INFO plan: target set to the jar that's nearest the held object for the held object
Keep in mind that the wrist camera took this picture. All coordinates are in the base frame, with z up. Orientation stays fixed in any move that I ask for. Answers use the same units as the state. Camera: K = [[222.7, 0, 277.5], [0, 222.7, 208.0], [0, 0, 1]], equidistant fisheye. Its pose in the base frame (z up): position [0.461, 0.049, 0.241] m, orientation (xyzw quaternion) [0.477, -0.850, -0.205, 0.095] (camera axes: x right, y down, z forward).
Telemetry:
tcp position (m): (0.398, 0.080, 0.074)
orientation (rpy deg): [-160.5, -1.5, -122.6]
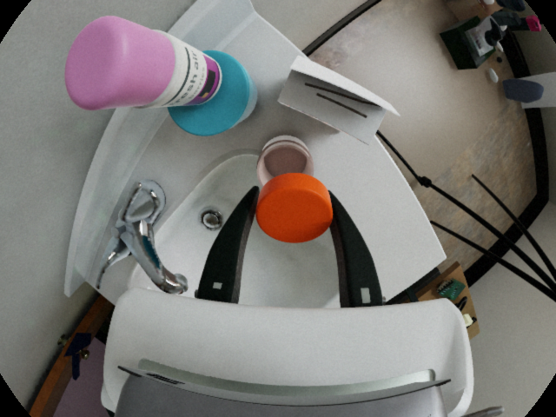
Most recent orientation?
[-160.5, -1.5, -122.6]
